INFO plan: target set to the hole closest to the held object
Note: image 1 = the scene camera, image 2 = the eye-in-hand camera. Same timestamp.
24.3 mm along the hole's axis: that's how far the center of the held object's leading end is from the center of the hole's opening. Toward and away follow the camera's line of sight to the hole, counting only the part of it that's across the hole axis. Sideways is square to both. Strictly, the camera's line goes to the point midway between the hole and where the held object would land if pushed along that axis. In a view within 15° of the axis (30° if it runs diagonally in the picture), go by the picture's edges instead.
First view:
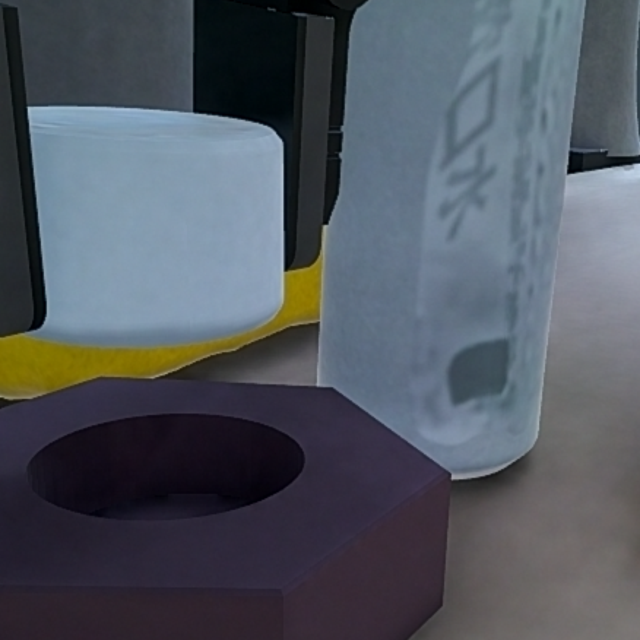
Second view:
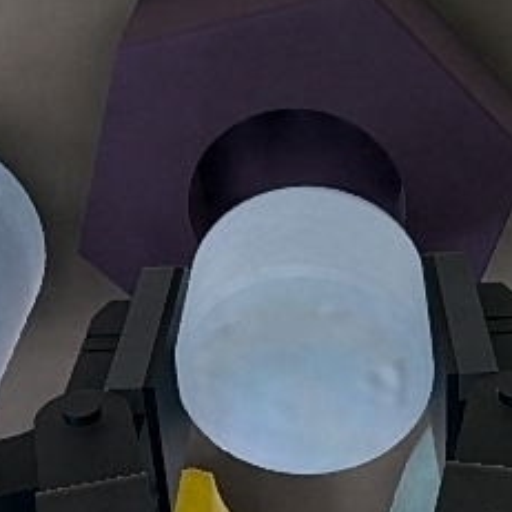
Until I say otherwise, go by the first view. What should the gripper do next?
Move the held object 3 mm right and 1 mm away from the camera. Then guide it straight in.
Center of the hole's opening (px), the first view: [172, 460]
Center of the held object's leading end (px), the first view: [143, 306]
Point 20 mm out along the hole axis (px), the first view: [167, 332]
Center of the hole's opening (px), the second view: [296, 210]
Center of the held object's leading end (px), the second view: [307, 287]
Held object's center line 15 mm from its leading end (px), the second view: [304, 341]
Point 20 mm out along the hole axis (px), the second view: [289, 270]
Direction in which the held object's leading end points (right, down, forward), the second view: [0.06, -0.58, 0.81]
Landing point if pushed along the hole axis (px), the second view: [314, 211]
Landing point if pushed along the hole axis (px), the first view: [151, 465]
